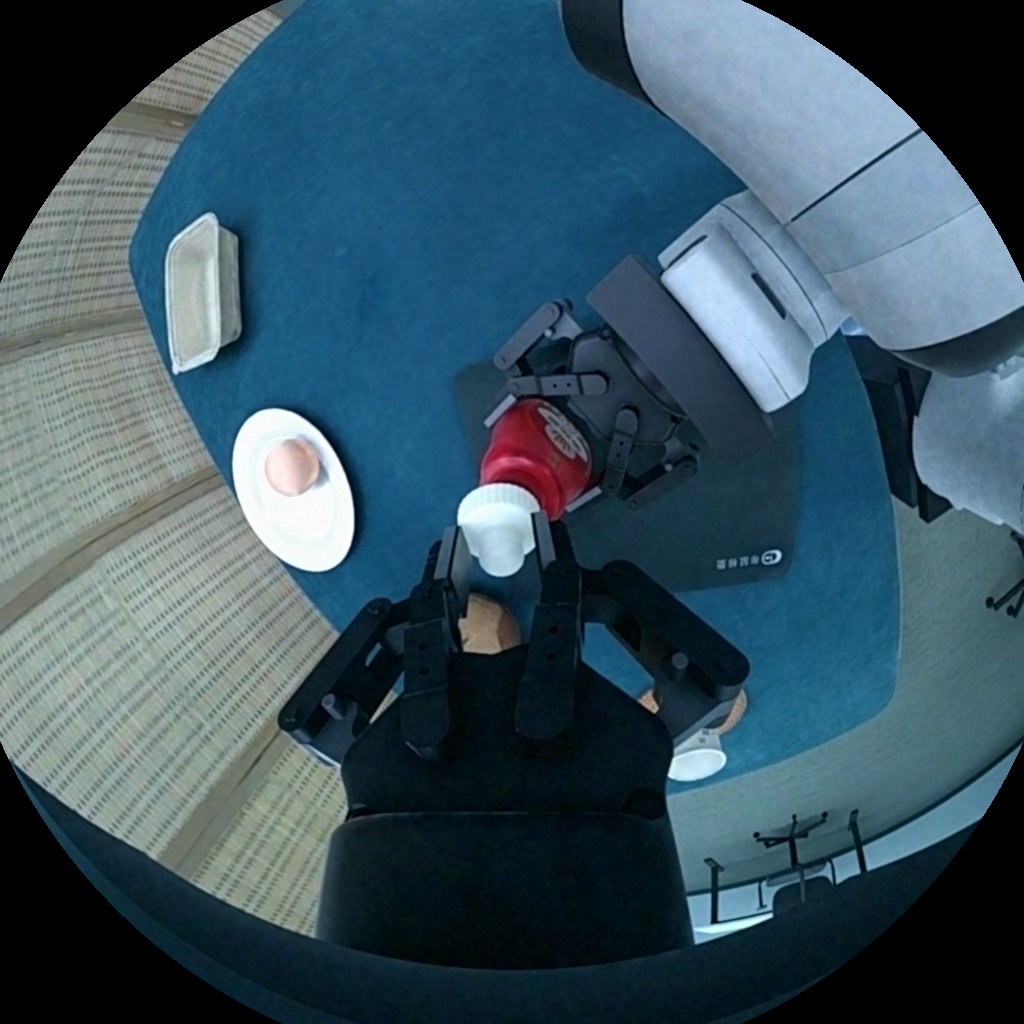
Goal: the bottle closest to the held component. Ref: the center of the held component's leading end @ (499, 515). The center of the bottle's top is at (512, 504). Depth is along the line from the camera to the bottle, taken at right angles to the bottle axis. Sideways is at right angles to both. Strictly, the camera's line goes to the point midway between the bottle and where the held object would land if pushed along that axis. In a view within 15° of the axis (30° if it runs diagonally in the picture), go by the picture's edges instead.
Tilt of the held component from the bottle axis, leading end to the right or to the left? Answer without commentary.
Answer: Left
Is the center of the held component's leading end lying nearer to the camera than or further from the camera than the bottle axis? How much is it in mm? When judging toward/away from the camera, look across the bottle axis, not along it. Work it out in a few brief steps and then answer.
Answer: Leading end at (499, 515), bottle at (512, 504)
Gap along the axis ≈ 13.0 mm
Pushed straight on, it lands at (505, 504)
Its miss has a component of 3.3 px further from the camera
Scale that way ≈ 1.77 px/mm
Offset = 3.3 / 1.77 = 1.9 mm
So: Further, 1.9 mm
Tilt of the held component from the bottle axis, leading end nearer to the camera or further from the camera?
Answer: Nearer
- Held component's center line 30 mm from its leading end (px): (501, 563)
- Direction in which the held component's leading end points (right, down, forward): [-0.06, -0.68, 0.73]
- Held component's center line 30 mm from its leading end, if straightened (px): (480, 545)
